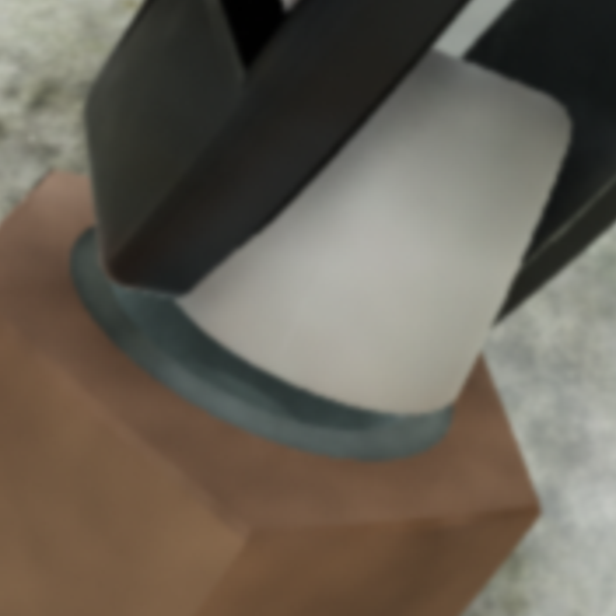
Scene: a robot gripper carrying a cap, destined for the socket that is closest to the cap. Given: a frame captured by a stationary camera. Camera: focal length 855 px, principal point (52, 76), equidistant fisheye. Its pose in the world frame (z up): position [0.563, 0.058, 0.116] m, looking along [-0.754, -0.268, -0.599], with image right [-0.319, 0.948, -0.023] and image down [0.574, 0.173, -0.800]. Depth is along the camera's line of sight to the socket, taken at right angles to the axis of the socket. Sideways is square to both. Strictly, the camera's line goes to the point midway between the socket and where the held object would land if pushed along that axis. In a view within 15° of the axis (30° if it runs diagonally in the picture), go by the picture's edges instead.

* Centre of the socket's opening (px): (269, 321)
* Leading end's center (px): (314, 327)
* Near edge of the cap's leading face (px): (288, 385)
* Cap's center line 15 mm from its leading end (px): (387, 159)
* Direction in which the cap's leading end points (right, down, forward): [-0.32, 0.93, 0.17]
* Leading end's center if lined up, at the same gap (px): (282, 294)
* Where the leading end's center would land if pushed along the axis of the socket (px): (299, 354)
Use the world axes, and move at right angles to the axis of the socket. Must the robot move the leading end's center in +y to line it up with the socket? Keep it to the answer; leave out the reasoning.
No
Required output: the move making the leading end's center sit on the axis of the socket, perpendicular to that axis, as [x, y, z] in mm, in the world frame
[-3.7, -3.0, -1.1]
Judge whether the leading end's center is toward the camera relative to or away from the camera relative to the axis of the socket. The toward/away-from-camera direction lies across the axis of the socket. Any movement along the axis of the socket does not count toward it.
Toward
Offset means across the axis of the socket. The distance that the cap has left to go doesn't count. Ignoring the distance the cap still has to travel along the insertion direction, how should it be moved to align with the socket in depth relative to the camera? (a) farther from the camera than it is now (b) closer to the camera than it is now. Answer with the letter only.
a
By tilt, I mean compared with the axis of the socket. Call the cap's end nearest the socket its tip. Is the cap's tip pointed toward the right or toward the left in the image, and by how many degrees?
Toward the right, 3°
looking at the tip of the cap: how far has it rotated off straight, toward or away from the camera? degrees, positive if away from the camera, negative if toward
-4°
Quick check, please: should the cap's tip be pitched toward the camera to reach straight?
No
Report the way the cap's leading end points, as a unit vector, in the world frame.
[0.51, -0.18, -0.84]
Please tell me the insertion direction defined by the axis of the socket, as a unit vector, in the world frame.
[0.44, -0.22, -0.87]
